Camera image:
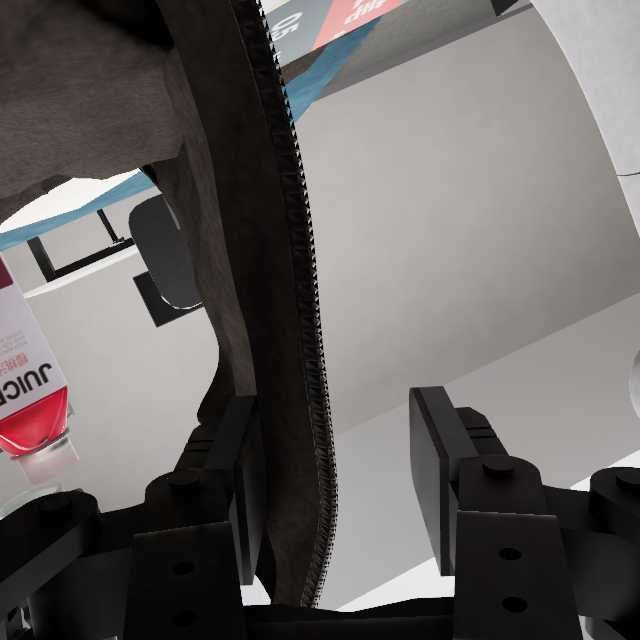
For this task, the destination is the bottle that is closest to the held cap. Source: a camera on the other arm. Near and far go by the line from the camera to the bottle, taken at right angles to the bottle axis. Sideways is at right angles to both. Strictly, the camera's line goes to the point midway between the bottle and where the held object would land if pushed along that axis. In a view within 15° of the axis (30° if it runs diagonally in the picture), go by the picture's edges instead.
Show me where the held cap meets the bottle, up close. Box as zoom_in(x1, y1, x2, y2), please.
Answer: zoom_in(0, 410, 130, 540)
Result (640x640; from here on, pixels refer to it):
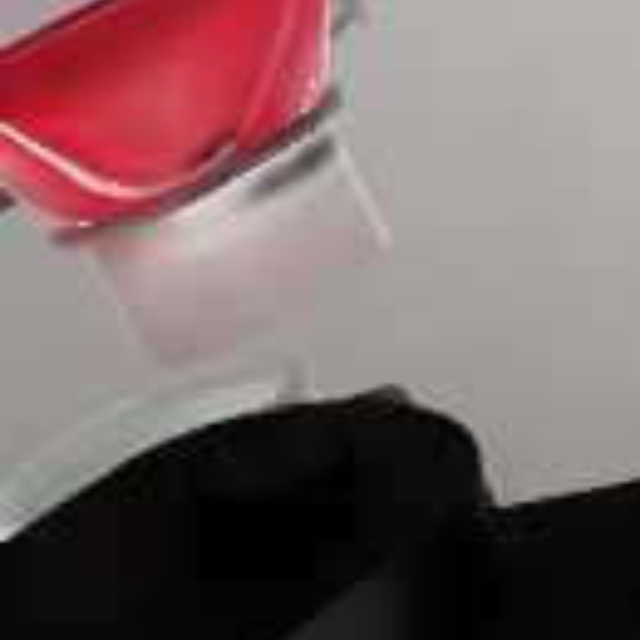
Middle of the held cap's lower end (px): (149, 436)
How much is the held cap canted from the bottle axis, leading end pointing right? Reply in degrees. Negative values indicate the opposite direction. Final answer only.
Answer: 4
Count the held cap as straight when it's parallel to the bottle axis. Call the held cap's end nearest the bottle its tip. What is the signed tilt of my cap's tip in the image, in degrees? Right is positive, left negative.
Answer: 4°
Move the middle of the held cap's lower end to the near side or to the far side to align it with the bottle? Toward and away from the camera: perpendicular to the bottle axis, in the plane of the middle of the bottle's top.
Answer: Far side
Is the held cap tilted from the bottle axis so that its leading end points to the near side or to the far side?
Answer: Near side
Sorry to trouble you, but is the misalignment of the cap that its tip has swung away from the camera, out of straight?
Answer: No
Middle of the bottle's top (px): (267, 301)
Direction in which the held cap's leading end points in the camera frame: [-0.31, -0.93, -0.21]
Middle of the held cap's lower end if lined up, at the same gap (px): (288, 340)
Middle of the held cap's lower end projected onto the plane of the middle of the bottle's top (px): (127, 395)
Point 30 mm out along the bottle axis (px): (368, 492)
